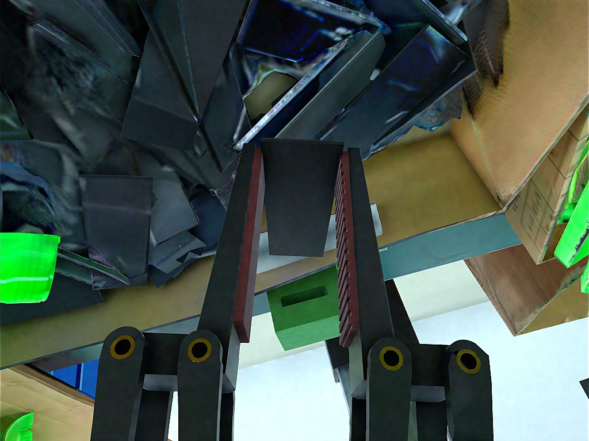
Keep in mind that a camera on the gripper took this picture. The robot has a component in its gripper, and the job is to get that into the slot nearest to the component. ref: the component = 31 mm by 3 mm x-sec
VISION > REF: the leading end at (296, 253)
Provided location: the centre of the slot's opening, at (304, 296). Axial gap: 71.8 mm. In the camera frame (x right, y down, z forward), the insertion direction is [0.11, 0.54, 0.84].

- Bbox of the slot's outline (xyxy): [280, 286, 328, 307]
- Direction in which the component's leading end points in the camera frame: [-0.02, 0.53, 0.85]
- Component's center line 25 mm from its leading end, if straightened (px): (291, 232)
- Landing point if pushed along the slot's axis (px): (305, 298)
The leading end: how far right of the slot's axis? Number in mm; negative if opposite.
0.9
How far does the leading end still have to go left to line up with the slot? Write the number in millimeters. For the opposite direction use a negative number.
0.9
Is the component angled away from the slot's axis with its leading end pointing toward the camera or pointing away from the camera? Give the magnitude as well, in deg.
2.1° away
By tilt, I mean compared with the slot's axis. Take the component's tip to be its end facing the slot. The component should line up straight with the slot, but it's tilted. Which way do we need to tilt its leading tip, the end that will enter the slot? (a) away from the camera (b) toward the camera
b
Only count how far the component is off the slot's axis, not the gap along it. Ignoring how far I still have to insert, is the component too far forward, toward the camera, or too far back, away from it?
It's too far forward.
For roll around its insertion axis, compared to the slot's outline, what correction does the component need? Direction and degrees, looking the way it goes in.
Counterclockwise 15.4°
